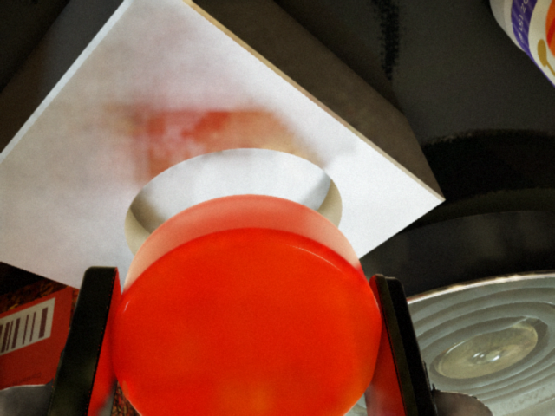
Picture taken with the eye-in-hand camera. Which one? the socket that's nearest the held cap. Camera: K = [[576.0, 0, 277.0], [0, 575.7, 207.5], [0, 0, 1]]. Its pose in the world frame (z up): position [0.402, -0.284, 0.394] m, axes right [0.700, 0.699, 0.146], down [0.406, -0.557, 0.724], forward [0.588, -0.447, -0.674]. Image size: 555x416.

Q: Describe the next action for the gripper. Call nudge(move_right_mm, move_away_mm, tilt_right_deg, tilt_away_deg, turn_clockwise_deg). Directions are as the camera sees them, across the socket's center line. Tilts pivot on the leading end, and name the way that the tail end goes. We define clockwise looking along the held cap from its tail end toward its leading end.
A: nudge(0.0, 0.1, 2, 26, 0)

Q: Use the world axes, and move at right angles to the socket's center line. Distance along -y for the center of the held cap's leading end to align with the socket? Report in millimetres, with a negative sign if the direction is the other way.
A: 0.1

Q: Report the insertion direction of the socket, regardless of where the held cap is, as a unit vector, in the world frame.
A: [0.00, 0.00, -1.00]

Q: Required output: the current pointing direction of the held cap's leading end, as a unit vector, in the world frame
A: [0.35, -0.27, -0.90]
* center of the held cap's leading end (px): (245, 298)
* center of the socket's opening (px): (236, 227)
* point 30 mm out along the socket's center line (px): (249, 324)
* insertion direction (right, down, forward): [-0.15, -0.72, 0.67]
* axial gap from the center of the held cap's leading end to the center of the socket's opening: 22.8 mm
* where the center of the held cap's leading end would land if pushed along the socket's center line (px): (236, 227)
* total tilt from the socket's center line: 25.8 deg
